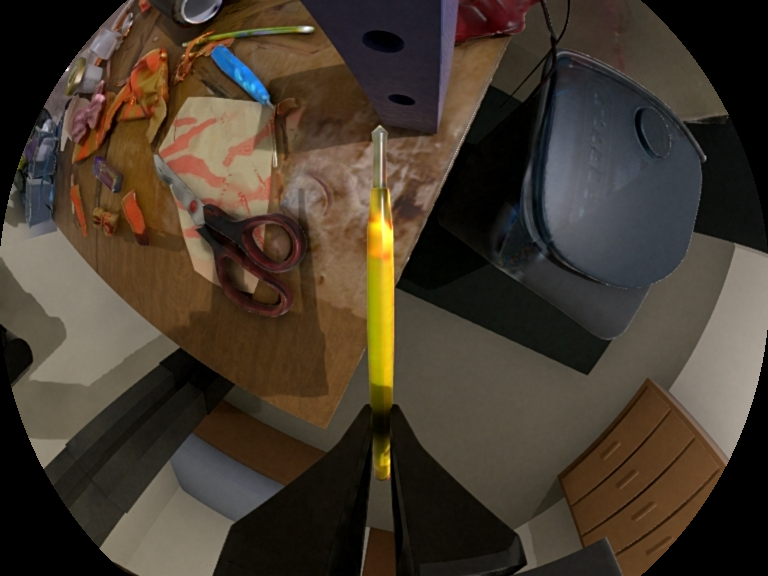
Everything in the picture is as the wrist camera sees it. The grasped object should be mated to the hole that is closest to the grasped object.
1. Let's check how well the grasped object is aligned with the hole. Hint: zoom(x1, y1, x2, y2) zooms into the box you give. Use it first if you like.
zoom(270, 0, 550, 280)
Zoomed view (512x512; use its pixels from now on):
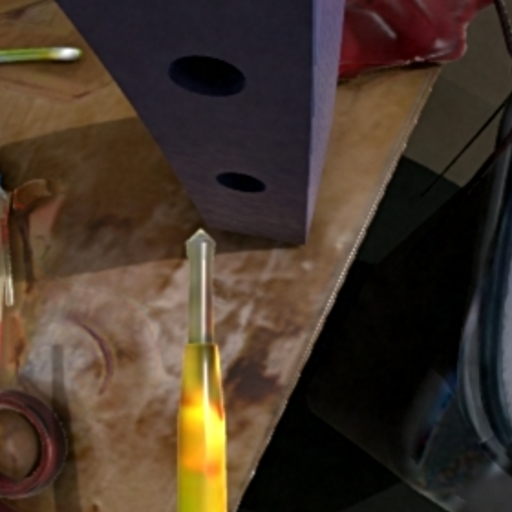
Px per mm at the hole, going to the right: 6.5
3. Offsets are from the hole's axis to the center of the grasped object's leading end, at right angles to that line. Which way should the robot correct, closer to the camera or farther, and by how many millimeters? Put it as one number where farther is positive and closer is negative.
-3.1 mm
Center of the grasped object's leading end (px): (200, 229)
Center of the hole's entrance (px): (206, 77)
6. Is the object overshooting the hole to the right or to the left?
right
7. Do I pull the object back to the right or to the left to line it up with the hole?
left
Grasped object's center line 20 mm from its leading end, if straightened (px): (173, 351)
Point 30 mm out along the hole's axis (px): (163, 240)
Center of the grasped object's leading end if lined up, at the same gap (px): (168, 217)
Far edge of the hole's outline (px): (202, 95)
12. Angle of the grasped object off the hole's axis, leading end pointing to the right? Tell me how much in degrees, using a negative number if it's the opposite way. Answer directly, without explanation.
-12
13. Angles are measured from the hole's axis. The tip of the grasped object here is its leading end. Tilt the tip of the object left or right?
Right
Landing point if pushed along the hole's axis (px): (235, 93)
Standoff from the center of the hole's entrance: 26.2 mm
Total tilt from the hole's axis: 12°
